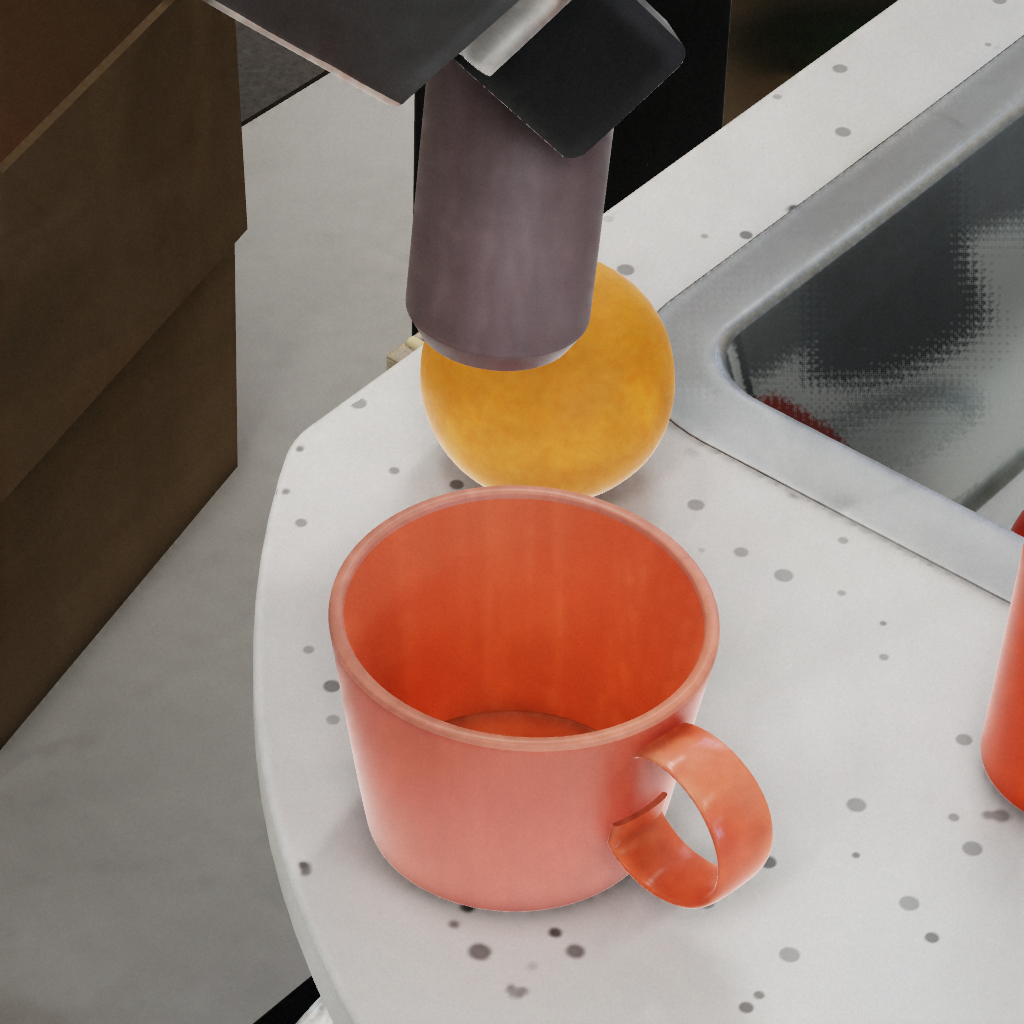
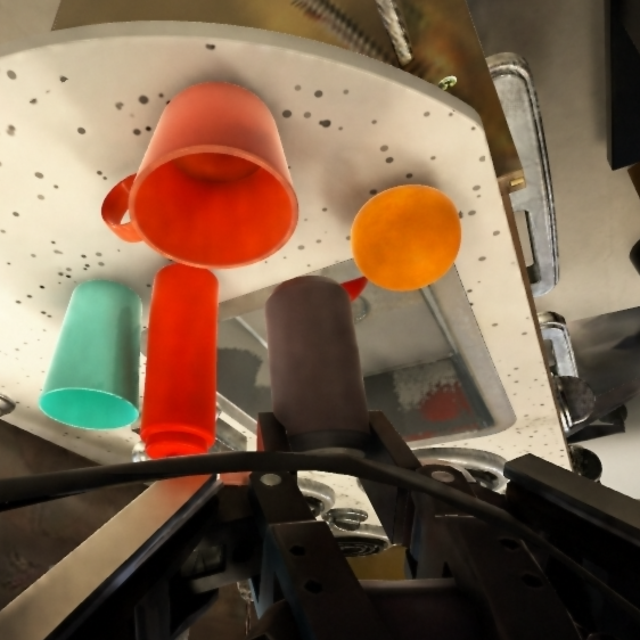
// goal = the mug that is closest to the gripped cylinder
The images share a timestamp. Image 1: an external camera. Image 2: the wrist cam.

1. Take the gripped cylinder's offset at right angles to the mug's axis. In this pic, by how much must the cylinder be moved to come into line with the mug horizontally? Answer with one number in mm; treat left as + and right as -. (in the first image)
-6.3 mm

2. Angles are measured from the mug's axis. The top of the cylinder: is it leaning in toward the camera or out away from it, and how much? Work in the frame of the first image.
Out away from the camera, 6.2 degrees

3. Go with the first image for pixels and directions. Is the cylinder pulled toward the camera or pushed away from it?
pushed

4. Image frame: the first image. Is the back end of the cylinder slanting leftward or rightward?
It slants rightward.

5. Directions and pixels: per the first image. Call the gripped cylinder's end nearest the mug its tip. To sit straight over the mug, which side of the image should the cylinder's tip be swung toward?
Right

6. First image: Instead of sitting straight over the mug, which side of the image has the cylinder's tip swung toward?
Left
